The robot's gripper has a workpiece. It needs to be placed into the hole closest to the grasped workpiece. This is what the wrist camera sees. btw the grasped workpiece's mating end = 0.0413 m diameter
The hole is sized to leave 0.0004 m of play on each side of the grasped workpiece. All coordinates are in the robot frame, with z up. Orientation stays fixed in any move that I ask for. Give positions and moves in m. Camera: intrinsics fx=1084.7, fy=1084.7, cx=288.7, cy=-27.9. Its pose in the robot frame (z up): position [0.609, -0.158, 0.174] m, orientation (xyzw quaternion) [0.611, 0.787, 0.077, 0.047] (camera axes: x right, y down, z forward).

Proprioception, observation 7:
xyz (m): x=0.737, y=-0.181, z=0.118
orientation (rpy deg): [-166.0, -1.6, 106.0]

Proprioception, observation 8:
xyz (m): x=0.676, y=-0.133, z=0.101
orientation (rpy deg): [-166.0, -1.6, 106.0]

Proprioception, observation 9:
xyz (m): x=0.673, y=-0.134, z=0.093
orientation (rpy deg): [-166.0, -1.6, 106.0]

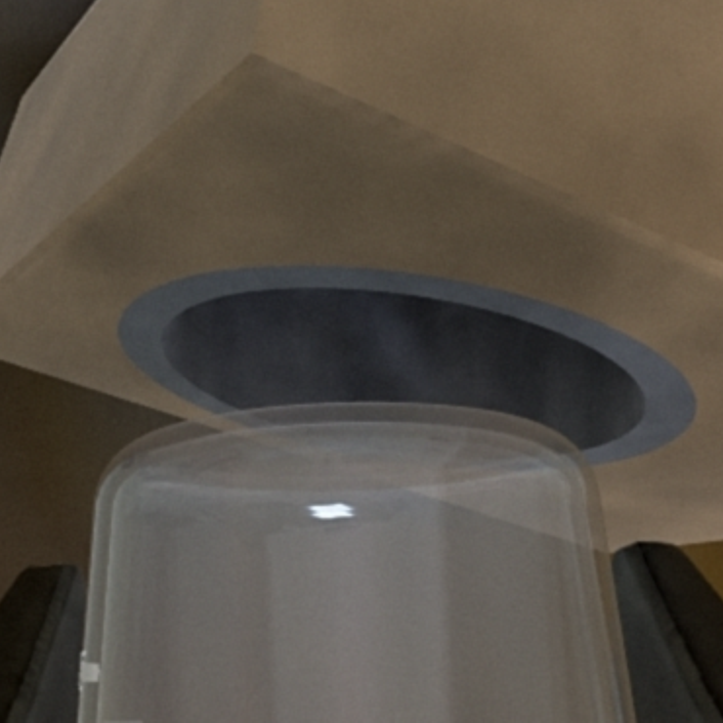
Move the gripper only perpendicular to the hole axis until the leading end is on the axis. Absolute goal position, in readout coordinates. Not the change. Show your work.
Now at x=0.673, y=-0.134, z=0.093
Move by x=0.000, y=0.004, z=0.000
x: 0.673 + 0.000 = 0.673
y: -0.134 + 0.004 = -0.130
z: 0.093 + 0.000 = 0.093
=> x=0.673, y=-0.130, z=0.093
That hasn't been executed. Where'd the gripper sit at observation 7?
x=0.737, y=-0.181, z=0.118
